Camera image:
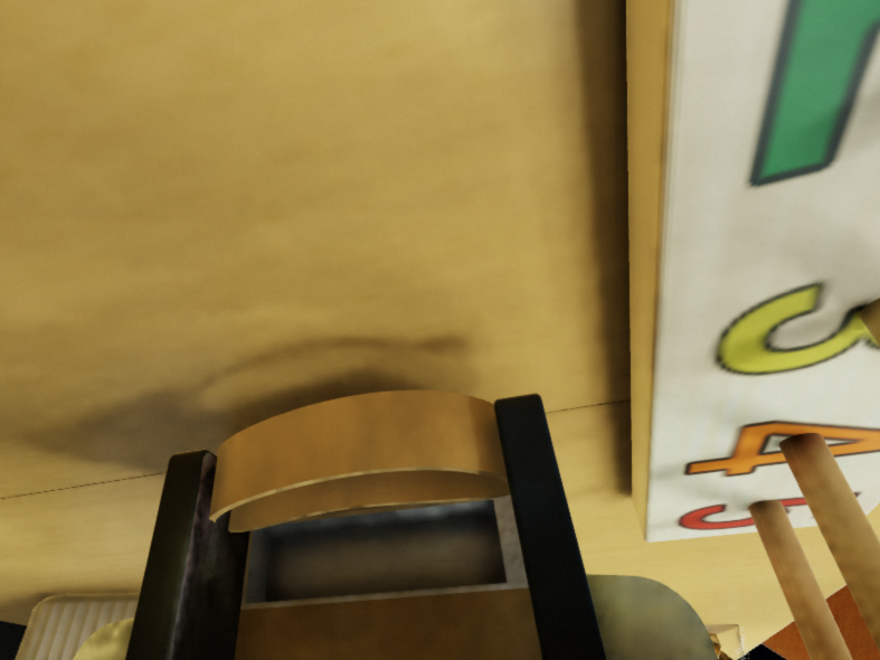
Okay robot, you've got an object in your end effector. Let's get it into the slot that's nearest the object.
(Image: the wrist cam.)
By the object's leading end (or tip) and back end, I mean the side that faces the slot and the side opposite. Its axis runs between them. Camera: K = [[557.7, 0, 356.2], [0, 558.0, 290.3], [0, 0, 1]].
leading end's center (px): [363, 480]
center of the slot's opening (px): [368, 552]
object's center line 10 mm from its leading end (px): [345, 459]
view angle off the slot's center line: 21 deg
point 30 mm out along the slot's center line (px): [322, 511]
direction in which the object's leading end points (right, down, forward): [0.30, 0.60, 0.74]

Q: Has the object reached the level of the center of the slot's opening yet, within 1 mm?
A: no
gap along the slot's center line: 33 mm
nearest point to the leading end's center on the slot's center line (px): [316, 506]
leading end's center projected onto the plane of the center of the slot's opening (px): [405, 531]

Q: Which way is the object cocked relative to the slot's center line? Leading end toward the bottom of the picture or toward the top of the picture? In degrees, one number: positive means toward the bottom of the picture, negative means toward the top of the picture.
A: 0

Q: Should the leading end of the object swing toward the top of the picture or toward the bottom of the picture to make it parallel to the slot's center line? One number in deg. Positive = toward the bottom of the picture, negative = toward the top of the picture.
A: 0

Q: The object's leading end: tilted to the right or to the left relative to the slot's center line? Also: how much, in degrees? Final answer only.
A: 0 deg

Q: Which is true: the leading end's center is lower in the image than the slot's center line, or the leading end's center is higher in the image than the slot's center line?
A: higher

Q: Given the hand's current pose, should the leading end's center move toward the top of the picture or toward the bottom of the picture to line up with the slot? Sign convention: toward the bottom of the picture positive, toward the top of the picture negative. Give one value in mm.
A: +4

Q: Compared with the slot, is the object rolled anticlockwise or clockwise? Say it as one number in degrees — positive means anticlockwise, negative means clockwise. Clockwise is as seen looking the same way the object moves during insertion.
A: +1
